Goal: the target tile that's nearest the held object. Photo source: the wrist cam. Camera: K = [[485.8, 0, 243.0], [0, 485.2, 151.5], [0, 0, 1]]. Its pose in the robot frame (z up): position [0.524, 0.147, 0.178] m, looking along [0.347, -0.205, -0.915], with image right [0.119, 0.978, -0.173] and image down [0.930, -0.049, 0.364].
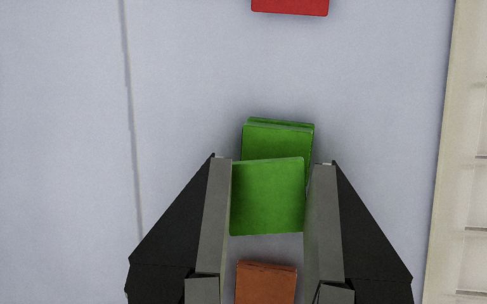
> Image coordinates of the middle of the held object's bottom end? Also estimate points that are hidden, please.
(265, 195)
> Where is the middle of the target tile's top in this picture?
(274, 161)
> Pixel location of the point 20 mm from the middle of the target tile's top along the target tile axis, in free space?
(267, 183)
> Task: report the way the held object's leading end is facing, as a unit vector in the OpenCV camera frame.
[0.04, -0.38, 0.92]
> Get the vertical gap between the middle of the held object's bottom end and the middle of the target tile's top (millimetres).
28 mm
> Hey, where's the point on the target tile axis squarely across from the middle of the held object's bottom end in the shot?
(263, 194)
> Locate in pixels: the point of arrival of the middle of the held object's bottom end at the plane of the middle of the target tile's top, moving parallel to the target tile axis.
(275, 161)
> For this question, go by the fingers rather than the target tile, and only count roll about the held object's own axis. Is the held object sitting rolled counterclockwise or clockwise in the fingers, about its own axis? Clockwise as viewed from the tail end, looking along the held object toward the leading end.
counterclockwise
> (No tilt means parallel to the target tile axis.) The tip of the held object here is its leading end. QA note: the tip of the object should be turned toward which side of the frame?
Right
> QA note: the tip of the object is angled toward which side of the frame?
Left
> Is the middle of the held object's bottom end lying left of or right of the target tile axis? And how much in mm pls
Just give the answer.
right, 1 mm
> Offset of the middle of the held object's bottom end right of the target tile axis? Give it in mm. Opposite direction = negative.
1
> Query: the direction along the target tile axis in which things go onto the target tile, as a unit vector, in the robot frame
[0.00, 0.00, -1.00]
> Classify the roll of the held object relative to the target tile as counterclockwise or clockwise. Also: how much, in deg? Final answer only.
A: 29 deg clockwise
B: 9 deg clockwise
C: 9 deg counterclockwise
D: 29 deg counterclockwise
C
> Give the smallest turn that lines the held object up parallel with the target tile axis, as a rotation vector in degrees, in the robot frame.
[7, -2, 0]
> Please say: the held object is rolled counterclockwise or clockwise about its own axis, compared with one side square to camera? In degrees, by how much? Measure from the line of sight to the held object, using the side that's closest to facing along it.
counterclockwise, 5 deg
